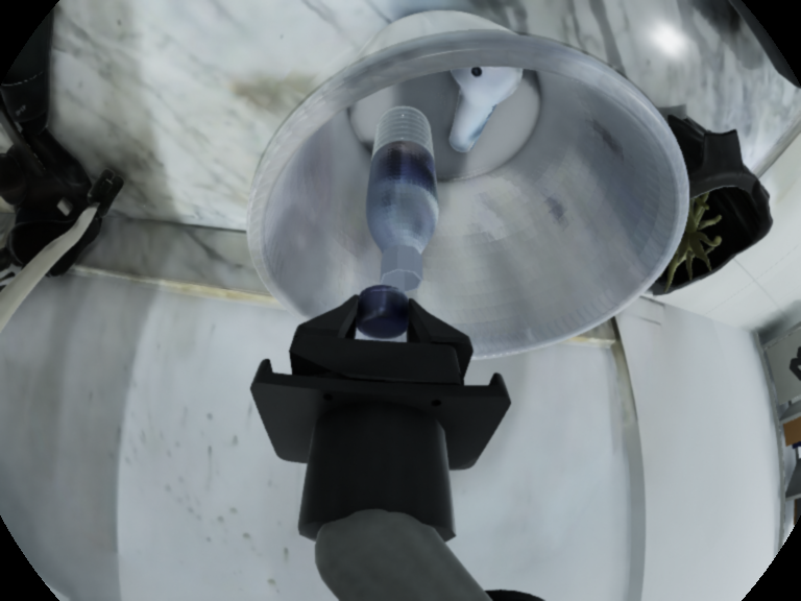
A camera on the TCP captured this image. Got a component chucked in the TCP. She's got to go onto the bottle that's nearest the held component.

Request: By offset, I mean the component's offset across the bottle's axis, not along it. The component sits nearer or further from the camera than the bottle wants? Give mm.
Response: Further, 7.1 mm.

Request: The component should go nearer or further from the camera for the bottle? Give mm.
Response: Nearer, 7.1 mm.

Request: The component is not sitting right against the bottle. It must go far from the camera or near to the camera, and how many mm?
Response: Near to the camera, by 7.1 mm.

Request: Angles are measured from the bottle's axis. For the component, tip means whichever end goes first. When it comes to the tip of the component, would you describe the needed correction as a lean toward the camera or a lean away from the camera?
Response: Toward

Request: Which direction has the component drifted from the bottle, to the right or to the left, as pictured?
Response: It has drifted to the left.

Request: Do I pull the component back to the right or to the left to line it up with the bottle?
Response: right

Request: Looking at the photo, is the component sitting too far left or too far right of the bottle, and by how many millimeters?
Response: Too far left, 11.8 mm
